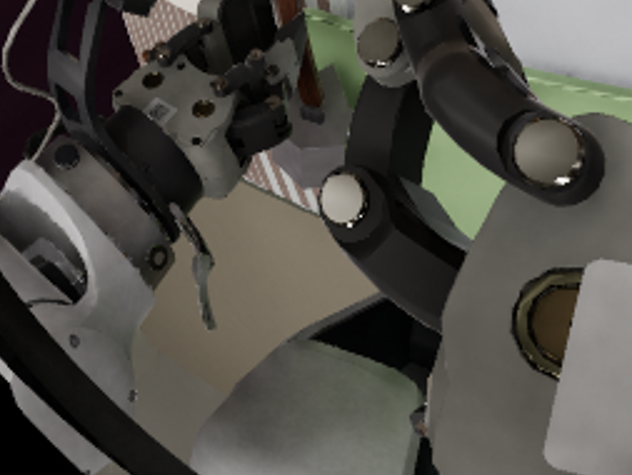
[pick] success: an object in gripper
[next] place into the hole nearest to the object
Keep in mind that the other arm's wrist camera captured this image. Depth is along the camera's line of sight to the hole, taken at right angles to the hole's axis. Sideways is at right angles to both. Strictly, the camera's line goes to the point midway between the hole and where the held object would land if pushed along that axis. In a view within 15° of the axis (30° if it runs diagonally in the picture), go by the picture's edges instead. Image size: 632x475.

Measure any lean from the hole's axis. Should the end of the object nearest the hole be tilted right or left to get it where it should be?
left
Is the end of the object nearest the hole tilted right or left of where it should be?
right
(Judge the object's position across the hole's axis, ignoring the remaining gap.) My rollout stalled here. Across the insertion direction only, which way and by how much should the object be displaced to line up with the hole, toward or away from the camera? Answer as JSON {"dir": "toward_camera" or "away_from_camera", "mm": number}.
{"dir": "toward_camera", "mm": 7}
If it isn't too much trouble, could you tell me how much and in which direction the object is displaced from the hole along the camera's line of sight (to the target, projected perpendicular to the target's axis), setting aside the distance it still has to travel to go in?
7 mm away from the camera
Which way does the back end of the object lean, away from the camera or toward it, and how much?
Away from the camera, 8 degrees.
